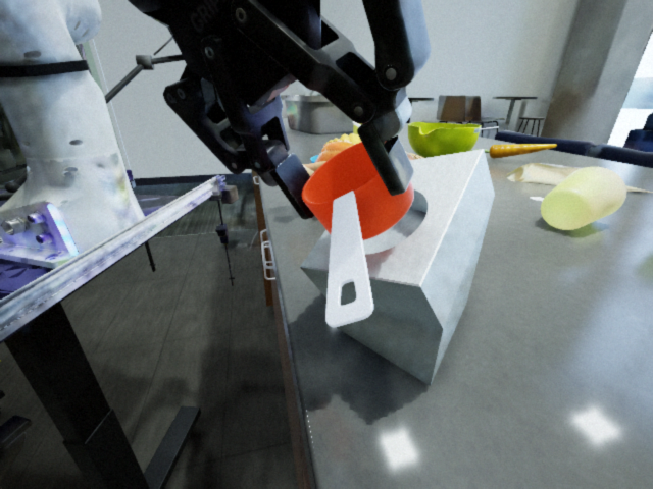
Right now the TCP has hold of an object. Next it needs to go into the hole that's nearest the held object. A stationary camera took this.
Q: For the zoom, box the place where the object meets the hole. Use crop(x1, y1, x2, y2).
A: crop(290, 160, 470, 340)
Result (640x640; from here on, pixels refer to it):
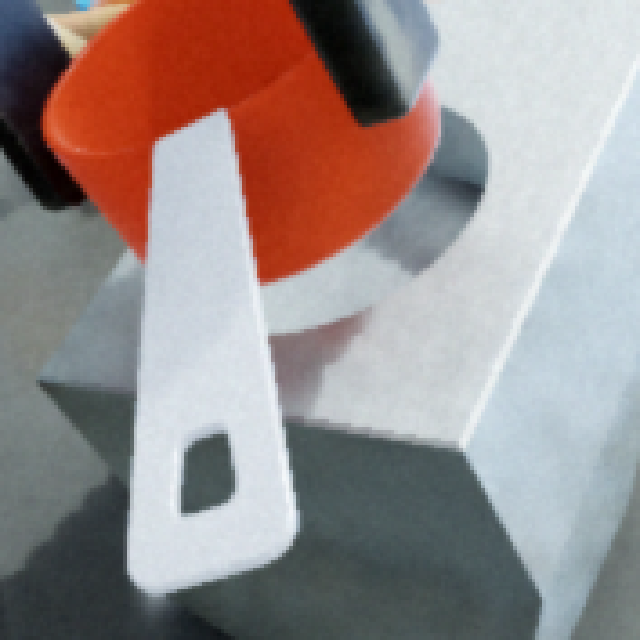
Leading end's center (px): (287, 184)
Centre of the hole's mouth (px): (320, 209)
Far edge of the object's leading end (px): (253, 120)
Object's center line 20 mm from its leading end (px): (238, 96)
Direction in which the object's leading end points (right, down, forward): [0.50, 0.68, 0.53]
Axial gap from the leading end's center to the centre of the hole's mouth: 11.6 mm
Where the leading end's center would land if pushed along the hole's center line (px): (313, 230)
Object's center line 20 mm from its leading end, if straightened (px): (239, 97)

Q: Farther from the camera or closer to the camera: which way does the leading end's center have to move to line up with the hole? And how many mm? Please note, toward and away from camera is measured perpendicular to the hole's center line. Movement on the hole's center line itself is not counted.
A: 4.9 mm farther
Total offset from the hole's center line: 5.8 mm
